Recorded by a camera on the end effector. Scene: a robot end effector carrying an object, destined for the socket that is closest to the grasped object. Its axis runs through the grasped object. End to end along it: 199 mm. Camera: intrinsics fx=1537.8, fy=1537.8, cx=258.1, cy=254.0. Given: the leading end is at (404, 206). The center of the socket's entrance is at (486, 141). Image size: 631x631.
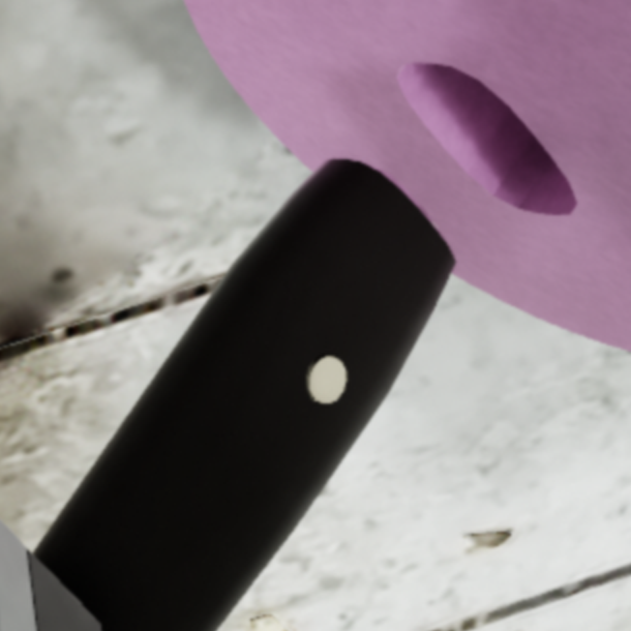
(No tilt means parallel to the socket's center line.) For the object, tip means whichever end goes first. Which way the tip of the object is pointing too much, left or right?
It points too much to the right.
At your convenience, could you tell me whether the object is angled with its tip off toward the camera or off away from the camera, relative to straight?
Away
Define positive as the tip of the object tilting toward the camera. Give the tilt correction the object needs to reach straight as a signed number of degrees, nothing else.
5
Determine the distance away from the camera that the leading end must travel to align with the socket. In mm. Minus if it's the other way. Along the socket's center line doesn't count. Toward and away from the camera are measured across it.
-1.7
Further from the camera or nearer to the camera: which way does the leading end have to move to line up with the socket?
Nearer
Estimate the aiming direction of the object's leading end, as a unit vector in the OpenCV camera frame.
[0.58, -0.73, 0.36]
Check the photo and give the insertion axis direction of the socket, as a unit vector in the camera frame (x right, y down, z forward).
[0.55, -0.78, 0.29]
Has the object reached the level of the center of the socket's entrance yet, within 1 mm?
No
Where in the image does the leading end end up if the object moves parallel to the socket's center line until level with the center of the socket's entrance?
(455, 130)
